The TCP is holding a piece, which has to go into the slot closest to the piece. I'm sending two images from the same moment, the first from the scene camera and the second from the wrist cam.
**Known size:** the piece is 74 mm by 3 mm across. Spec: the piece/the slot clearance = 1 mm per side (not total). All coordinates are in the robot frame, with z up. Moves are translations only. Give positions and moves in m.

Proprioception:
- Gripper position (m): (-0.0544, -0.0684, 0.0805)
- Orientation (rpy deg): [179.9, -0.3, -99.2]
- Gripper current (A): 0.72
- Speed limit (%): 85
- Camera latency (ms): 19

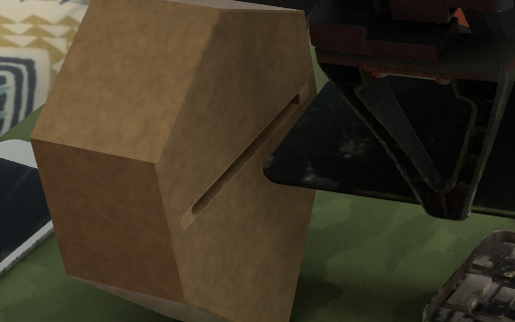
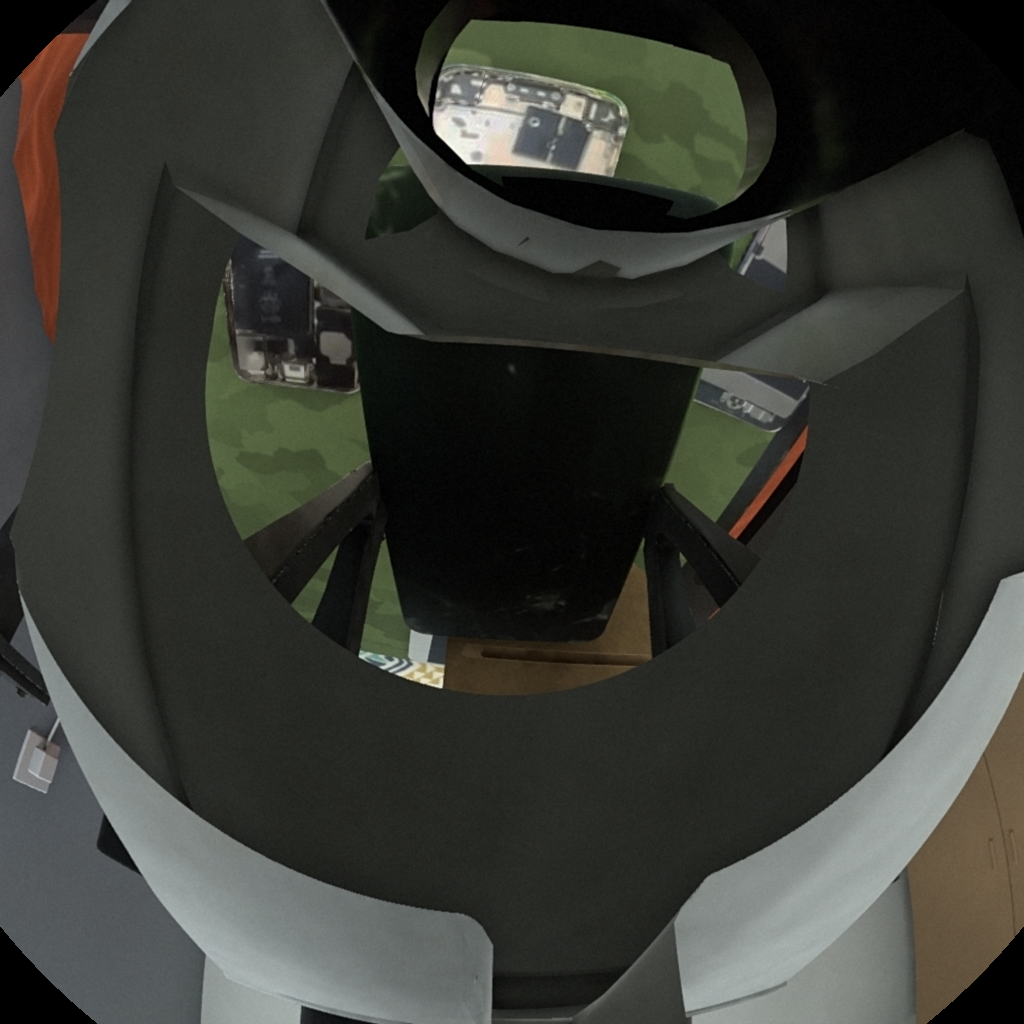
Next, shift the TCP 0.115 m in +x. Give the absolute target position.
(0.0606, -0.0684, 0.0805)
